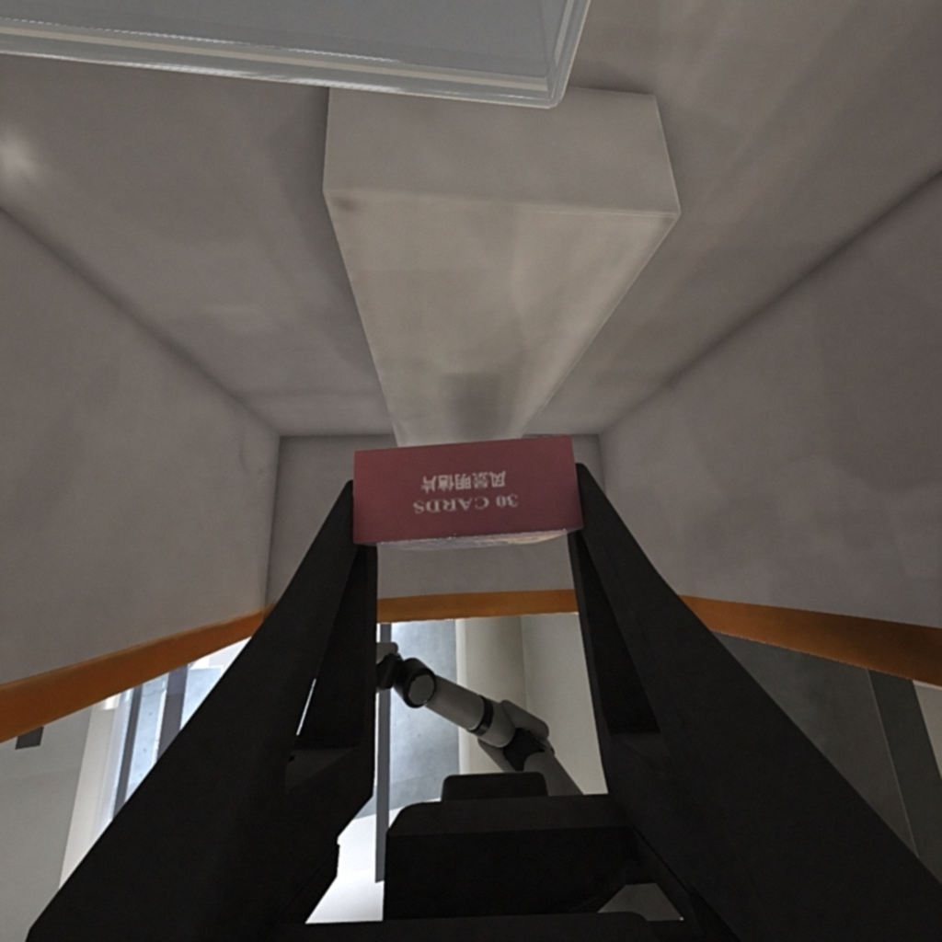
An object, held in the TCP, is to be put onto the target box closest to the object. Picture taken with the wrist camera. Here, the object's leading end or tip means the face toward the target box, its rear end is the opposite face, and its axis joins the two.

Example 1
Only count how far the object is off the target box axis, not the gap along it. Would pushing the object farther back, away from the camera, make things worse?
Yes

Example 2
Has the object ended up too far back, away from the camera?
Yes

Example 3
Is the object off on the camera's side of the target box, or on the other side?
the other side
